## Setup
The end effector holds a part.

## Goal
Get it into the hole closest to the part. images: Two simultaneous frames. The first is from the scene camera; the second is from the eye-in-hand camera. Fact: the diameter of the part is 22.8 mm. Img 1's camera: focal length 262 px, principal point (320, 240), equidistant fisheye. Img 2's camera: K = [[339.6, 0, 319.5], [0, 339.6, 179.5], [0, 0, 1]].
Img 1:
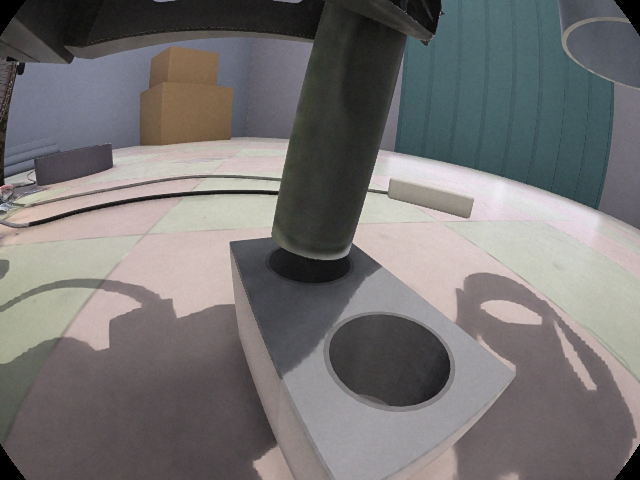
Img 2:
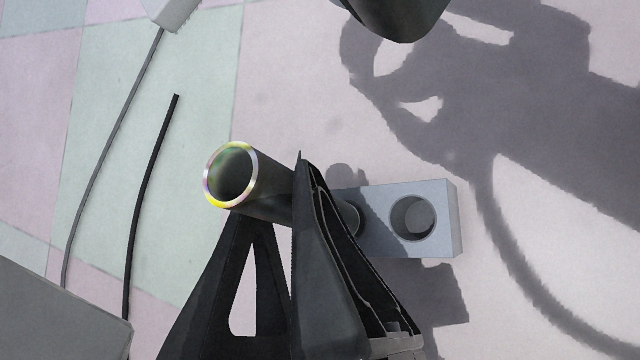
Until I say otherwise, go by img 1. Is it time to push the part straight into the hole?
Not yet. Tilt the part's rear end 9 degrees to the left, pivoting on its leading end. Then push it straight in.
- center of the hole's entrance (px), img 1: (309, 260)
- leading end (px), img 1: (310, 240)
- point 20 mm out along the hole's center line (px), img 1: (314, 194)
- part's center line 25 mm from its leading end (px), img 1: (331, 154)
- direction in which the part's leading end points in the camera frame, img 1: [-0.23, 0.90, 0.38]
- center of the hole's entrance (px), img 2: (345, 221)
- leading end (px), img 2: (340, 221)
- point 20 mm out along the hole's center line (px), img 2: (330, 221)
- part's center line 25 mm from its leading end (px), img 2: (323, 213)
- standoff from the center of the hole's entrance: 7 mm
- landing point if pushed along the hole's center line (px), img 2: (345, 221)
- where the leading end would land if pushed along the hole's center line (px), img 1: (309, 260)

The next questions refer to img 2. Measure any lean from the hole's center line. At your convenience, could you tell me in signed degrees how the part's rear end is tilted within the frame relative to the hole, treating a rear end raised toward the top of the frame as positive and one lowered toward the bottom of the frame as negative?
+8°

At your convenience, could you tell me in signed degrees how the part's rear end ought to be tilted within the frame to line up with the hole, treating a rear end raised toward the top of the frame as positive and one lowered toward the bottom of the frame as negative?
-8°
